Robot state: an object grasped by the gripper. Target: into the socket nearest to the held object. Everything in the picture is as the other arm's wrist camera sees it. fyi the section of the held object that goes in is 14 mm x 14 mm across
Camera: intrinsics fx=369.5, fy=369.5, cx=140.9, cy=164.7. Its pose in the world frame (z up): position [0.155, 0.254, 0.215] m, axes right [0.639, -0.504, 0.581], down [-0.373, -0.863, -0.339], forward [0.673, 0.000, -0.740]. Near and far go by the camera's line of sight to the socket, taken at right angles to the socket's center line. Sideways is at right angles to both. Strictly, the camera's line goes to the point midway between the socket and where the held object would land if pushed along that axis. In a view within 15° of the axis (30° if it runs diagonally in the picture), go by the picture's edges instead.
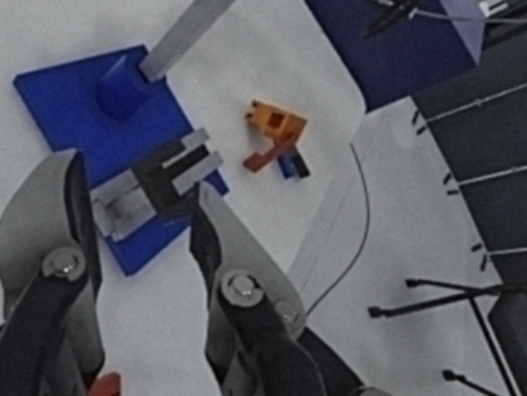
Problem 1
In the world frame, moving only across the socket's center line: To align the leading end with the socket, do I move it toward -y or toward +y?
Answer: +y
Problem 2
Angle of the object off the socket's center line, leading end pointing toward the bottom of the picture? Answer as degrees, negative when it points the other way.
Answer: 6
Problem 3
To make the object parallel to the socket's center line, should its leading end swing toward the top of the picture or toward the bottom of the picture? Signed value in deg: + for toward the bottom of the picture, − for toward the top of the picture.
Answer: -6
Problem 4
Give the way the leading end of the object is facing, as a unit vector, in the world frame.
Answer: [-0.03, -0.11, -0.99]
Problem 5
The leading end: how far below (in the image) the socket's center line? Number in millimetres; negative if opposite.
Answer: 2
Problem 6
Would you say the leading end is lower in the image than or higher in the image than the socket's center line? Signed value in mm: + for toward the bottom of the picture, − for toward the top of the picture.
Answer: 2
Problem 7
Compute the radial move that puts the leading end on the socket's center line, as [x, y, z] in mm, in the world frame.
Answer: [-0.1, 1.8, 0.0]
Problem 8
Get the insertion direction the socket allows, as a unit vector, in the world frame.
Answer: [0.00, 0.00, -1.00]
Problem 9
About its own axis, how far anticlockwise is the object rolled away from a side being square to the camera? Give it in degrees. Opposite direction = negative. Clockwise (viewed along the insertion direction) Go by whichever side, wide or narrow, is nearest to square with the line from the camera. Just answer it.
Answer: -17
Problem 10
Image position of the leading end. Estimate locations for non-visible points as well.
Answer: (150, 72)
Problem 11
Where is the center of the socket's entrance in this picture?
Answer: (146, 71)
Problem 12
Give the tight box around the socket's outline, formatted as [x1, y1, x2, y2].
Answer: [134, 60, 159, 83]
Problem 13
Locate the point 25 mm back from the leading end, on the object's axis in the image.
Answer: (172, 47)
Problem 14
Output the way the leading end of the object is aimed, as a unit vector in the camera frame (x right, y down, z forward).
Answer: [-0.54, 0.44, 0.72]
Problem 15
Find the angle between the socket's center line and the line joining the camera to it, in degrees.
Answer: 51°
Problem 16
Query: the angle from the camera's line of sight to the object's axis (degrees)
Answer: 55°
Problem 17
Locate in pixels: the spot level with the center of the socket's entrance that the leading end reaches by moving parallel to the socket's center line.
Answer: (148, 73)
